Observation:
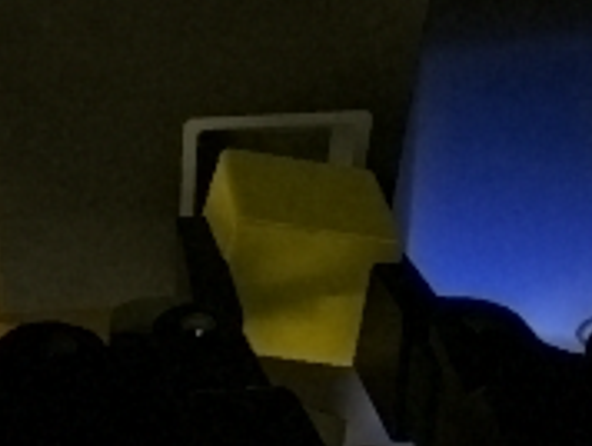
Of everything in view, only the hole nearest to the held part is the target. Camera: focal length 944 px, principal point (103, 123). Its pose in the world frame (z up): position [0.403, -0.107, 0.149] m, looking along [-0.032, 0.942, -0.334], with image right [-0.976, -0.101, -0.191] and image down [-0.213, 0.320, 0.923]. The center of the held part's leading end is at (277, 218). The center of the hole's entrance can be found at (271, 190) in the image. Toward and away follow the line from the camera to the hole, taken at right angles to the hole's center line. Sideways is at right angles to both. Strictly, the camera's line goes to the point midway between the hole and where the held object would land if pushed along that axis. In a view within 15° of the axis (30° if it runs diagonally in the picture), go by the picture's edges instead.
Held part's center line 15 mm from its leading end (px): (291, 271)
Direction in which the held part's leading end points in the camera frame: [-0.01, -0.51, 0.86]
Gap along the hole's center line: 0.0045 m
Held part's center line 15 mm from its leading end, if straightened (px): (296, 272)
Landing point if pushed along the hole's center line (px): (271, 203)

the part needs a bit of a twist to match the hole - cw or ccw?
ccw

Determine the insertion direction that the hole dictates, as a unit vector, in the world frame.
[0.15, 0.64, -0.75]

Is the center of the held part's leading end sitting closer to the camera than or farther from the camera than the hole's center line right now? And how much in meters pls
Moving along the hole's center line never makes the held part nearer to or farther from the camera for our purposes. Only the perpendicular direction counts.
0.0028 m farther

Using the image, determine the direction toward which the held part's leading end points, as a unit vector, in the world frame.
[0.09, 0.64, -0.76]

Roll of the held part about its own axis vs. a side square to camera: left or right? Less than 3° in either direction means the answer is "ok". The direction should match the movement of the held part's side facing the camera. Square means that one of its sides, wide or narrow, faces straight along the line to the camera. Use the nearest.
Right
